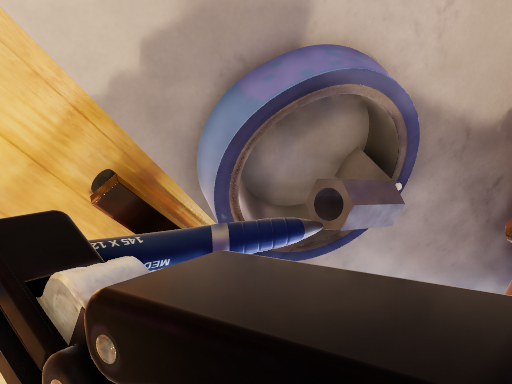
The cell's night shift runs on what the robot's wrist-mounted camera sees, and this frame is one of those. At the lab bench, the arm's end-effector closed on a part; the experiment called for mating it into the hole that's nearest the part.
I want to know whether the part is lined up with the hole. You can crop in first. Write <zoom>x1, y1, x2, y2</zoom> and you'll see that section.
<zoom>230, 150, 360, 280</zoom>
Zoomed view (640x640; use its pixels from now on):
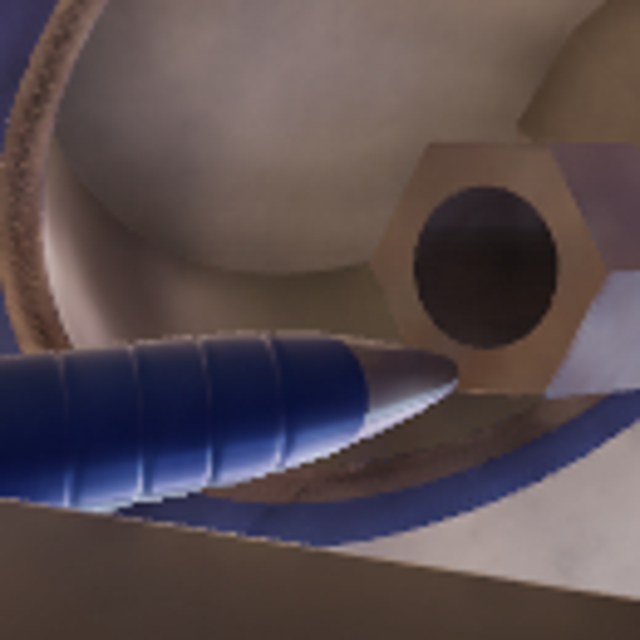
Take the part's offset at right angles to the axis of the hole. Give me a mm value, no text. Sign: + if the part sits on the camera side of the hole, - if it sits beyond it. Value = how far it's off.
-2.4
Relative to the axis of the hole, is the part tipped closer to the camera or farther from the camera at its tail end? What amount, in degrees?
Farther, 4 degrees
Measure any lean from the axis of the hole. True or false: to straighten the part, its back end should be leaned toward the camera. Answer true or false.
true
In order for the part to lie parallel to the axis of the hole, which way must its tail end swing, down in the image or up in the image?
Up
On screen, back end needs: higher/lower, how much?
Higher, 3°
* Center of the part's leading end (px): [444, 373]
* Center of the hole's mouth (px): [484, 267]
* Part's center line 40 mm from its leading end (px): [59, 434]
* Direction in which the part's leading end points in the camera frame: [0.72, -0.05, 0.69]
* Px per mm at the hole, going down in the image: 13.0
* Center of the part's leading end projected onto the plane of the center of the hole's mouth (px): [464, 371]
